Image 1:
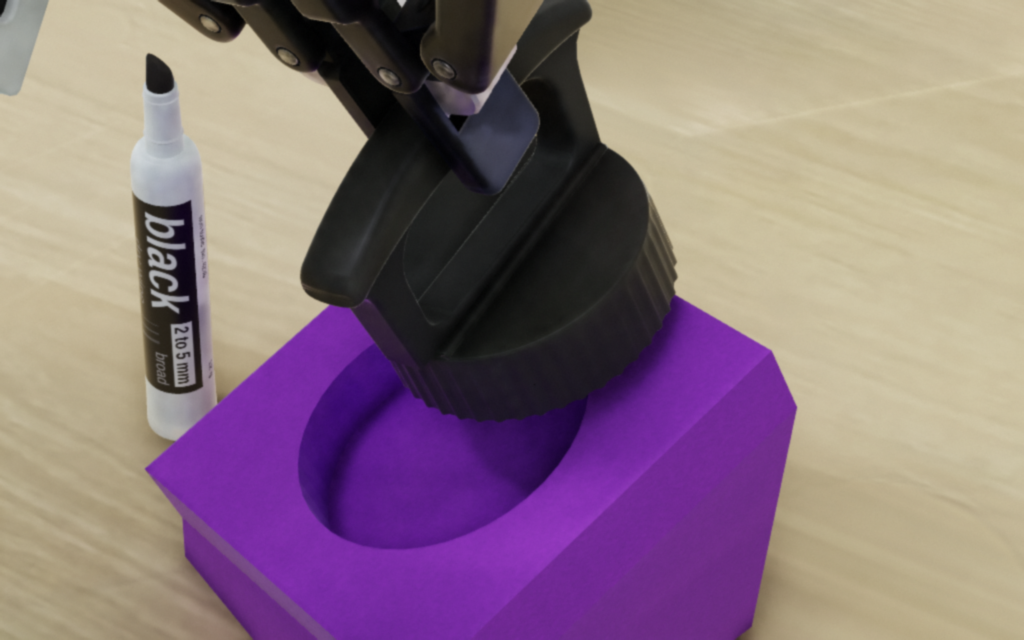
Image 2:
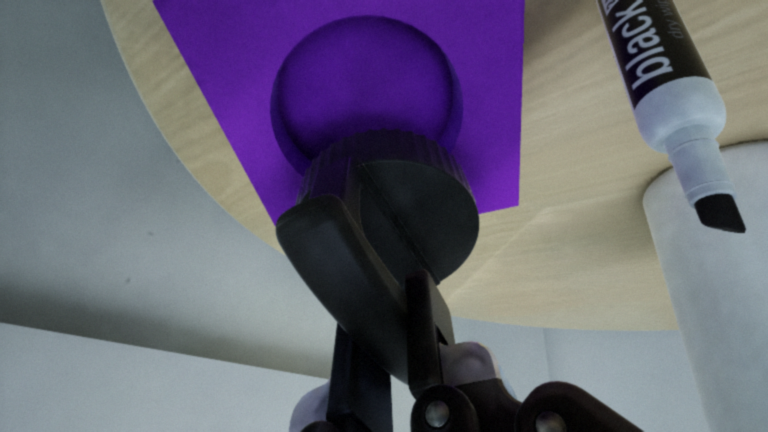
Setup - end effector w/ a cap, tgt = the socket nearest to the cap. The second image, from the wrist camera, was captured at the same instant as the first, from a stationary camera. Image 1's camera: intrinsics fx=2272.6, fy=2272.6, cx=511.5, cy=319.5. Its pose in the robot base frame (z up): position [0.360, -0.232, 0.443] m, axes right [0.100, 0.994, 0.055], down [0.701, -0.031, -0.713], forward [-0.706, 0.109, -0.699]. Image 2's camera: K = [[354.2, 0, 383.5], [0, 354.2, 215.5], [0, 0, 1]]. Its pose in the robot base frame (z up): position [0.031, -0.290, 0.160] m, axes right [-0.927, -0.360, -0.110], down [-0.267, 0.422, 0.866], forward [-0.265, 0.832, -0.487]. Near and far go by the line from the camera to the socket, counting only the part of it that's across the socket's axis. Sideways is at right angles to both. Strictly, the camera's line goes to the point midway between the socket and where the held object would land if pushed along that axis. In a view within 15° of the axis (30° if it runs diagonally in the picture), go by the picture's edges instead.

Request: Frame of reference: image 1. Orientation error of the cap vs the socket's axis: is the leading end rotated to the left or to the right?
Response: Left

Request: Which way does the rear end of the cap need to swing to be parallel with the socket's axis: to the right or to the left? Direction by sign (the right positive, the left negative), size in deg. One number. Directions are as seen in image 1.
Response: -2

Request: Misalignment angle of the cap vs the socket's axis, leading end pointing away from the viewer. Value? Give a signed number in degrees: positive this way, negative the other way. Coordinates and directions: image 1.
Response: 1

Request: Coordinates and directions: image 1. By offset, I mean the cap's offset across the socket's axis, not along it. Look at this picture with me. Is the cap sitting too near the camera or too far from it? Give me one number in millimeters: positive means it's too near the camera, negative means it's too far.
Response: -8.2 mm

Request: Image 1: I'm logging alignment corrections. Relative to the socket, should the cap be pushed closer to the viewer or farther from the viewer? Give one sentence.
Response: It should be pushed closer to the viewer.
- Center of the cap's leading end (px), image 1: [532, 304]
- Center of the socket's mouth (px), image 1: [440, 421]
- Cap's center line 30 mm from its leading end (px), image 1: [486, 214]
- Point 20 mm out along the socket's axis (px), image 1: [405, 364]
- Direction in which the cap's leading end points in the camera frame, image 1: [0.33, 0.66, 0.68]
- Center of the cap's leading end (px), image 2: [383, 204]
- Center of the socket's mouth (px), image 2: [368, 122]
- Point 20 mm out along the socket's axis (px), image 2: [371, 147]
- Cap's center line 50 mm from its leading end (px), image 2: [392, 306]
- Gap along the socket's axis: 9.2 mm
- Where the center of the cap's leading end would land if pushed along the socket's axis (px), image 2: [382, 192]
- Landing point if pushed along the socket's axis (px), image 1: [546, 331]

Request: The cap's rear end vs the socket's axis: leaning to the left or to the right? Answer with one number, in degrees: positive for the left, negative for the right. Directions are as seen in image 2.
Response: 1

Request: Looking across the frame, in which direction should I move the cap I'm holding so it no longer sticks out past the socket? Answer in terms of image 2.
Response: To the left.

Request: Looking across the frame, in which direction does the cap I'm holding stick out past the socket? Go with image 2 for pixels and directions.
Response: To the right.
